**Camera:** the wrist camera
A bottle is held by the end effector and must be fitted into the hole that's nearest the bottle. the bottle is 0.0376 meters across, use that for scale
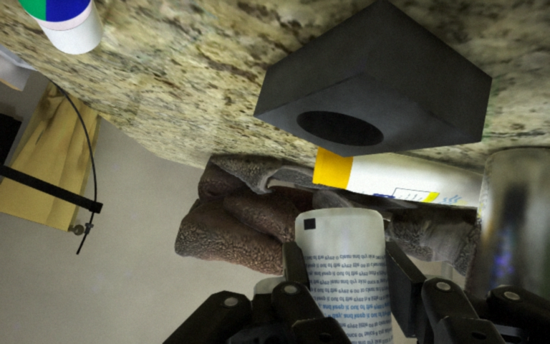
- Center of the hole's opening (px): (338, 129)
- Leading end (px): (337, 212)
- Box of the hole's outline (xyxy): [296, 110, 383, 146]
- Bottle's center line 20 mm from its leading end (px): (340, 259)
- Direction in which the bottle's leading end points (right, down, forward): [-0.01, -0.97, 0.25]
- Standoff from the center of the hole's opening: 36.0 mm
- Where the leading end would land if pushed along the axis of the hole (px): (356, 136)
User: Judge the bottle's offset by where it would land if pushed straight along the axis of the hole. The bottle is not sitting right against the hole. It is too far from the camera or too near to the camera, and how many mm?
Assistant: Too far from the camera, by 3.0 mm.
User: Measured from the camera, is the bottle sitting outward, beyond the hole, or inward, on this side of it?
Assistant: Outward
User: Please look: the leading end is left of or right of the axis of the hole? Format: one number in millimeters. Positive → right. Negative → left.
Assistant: +8.3
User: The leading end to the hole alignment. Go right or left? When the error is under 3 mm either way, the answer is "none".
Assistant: Left
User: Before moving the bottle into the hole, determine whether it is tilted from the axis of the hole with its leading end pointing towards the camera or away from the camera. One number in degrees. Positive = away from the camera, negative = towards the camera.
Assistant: +1
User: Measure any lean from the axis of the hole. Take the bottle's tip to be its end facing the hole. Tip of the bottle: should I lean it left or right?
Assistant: Right.
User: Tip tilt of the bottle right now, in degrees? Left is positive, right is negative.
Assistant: +17°
